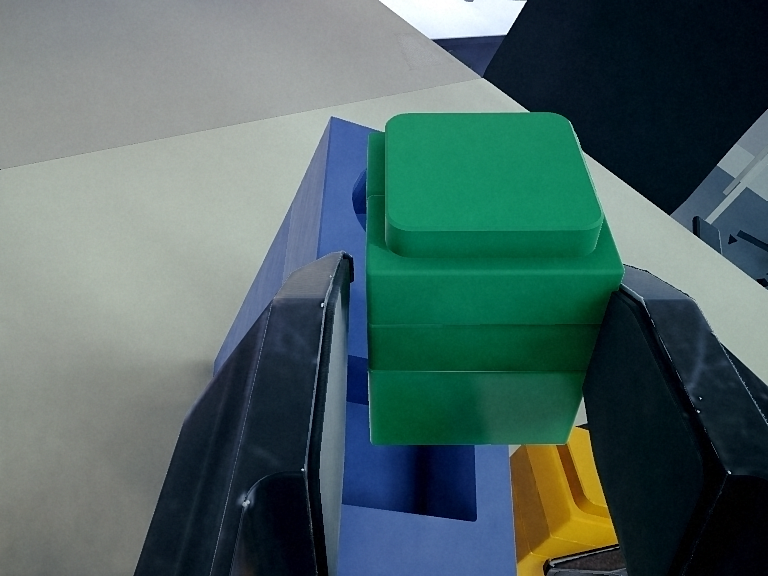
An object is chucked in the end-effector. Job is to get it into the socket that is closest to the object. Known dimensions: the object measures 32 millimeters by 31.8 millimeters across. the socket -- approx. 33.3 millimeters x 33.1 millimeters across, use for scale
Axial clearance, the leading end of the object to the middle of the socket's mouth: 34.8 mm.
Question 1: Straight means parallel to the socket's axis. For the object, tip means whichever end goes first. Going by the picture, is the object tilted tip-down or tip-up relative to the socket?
tip-down
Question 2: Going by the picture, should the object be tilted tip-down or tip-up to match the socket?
tip-up
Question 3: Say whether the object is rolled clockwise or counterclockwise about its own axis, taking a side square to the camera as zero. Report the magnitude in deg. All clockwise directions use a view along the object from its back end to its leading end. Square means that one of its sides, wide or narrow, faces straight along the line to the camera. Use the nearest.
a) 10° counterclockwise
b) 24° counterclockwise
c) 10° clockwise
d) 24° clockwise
a
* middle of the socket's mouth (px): (406, 435)
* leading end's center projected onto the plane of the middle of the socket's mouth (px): (388, 429)
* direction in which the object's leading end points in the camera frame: [0.00, 0.71, 0.71]
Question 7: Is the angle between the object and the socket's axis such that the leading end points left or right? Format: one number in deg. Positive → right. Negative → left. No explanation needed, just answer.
21
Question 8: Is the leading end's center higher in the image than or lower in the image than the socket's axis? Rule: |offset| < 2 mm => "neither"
neither
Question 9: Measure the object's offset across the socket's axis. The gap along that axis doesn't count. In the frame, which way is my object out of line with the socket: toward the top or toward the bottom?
top
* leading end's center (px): (461, 367)
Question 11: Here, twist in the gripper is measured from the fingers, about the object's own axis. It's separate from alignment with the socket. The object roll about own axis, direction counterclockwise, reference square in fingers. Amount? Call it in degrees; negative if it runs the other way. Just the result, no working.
1
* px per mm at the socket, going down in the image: 4.4
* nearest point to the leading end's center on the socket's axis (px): (483, 375)
